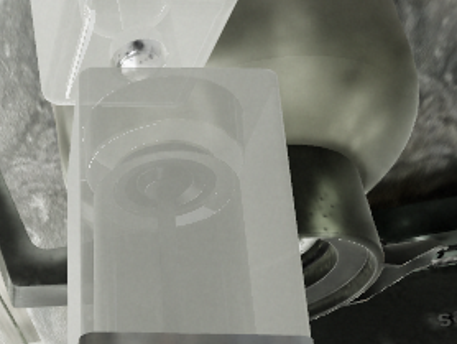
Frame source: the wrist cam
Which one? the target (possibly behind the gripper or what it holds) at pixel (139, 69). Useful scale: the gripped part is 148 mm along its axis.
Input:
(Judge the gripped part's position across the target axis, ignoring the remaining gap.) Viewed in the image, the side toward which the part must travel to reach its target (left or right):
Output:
Left
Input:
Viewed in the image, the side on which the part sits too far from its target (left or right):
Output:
Right
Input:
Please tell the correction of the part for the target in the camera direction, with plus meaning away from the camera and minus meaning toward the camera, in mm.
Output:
+4.1 mm
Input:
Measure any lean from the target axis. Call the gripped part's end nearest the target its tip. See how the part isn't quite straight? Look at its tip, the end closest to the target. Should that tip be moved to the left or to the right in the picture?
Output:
Left
